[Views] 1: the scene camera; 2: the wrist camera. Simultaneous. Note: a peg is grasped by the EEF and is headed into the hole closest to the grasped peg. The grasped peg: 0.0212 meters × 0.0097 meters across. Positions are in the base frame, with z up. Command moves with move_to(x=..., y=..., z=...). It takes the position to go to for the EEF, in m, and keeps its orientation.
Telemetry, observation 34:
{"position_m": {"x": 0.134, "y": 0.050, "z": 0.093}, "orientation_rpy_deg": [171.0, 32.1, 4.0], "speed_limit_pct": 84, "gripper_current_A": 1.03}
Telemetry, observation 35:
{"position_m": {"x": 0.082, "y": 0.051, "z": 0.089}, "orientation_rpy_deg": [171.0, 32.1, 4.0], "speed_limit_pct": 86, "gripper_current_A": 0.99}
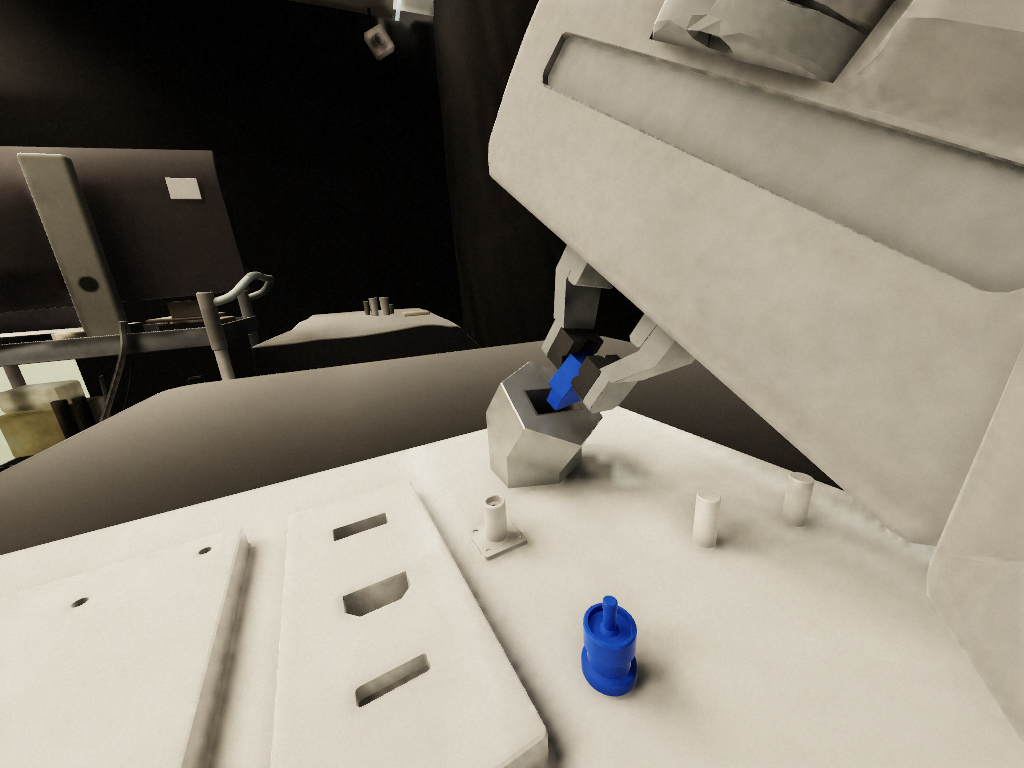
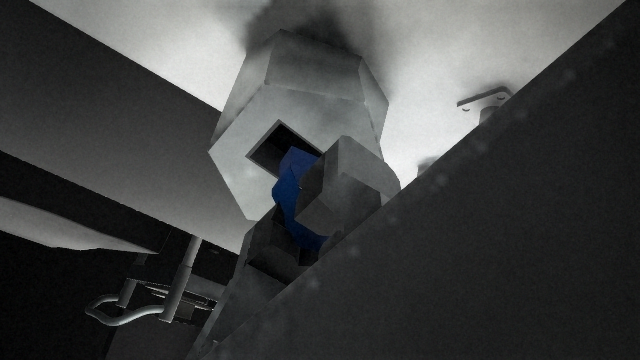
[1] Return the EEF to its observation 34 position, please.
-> move_to(x=0.134, y=0.050, z=0.093)

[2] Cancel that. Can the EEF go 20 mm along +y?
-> move_to(x=0.082, y=0.071, z=0.089)

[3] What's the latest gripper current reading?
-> 0.99 A
